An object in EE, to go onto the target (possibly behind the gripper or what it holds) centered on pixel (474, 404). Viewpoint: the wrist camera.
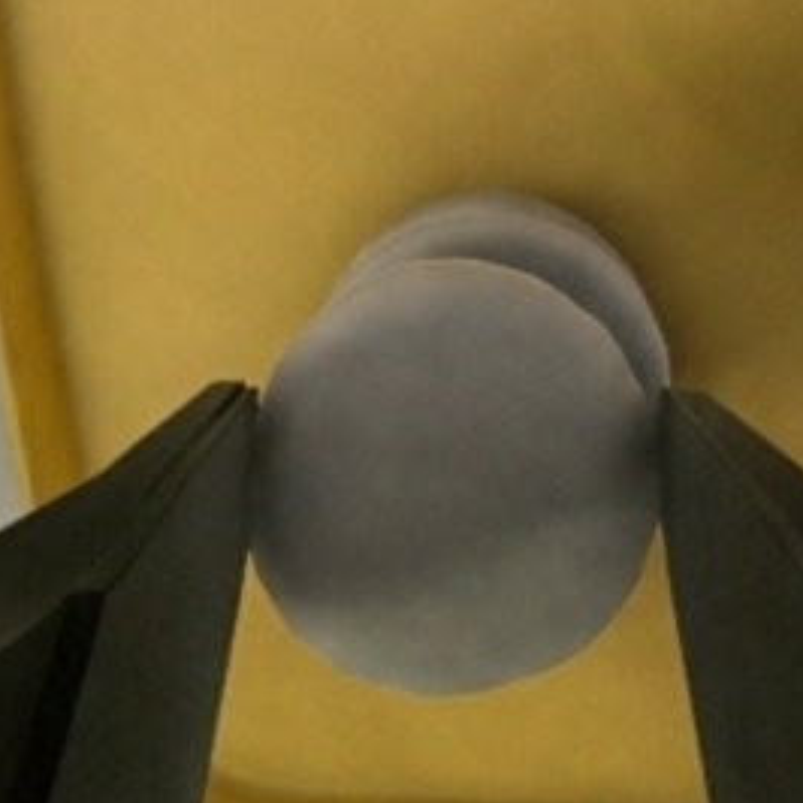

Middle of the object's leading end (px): [451, 468]
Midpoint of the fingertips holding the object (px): [454, 384]
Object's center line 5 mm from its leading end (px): [452, 480]
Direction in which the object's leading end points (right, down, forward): [-0.06, -0.03, 1.00]
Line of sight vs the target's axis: 27 degrees
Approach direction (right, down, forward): [0.15, -0.24, 0.96]
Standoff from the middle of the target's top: 20.0 mm
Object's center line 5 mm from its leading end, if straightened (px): [444, 488]
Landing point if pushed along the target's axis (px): [474, 401]
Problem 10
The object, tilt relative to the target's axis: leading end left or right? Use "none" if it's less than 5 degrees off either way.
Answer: Left
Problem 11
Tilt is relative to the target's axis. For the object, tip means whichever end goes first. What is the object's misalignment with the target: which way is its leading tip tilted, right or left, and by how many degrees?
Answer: Left, 8 degrees
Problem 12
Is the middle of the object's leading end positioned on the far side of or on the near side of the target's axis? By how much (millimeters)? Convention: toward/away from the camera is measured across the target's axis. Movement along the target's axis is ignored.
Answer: Near side, 0.4 mm
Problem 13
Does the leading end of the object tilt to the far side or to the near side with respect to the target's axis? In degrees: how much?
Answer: Far side, 16 degrees
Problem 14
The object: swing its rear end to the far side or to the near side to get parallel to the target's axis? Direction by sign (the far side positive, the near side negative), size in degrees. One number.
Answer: 16
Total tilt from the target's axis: 17 degrees
